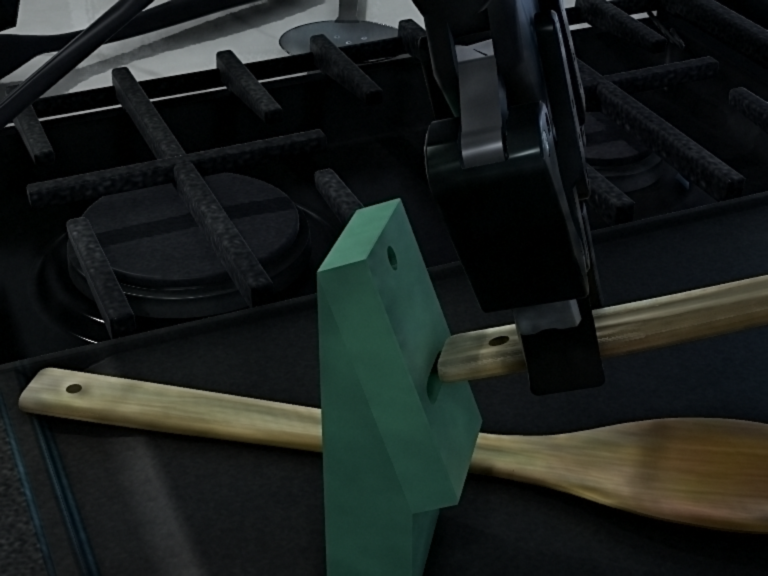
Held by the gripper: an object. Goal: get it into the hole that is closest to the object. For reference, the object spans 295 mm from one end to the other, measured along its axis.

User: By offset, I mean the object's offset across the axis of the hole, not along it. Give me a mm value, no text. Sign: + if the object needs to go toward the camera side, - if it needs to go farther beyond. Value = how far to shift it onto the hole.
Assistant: 1.9

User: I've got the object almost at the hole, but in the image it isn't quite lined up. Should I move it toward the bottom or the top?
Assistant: bottom

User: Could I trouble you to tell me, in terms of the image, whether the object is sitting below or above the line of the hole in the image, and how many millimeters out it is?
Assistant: Above, 4.3 mm
